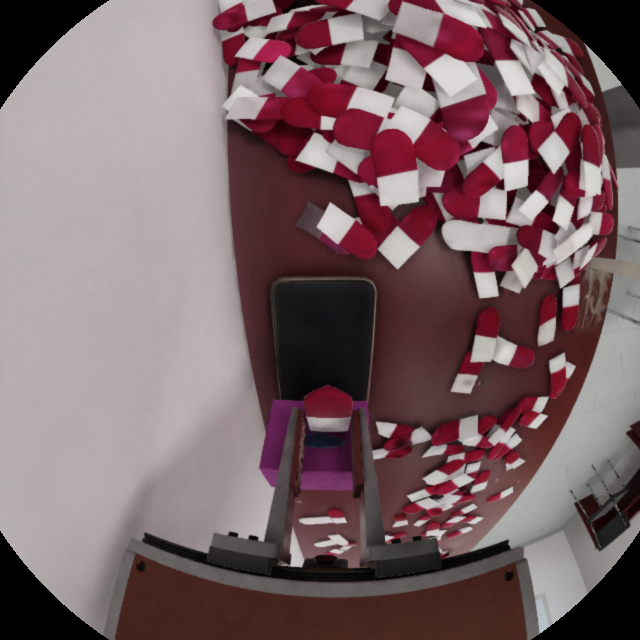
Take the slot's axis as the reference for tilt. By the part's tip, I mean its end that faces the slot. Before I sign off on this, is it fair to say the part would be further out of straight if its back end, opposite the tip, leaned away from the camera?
No
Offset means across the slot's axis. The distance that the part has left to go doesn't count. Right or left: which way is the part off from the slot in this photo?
It's off to the right.
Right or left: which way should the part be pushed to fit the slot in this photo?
It should be pushed to the left.
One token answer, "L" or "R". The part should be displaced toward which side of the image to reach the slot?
L
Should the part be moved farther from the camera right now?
No
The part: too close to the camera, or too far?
Too far
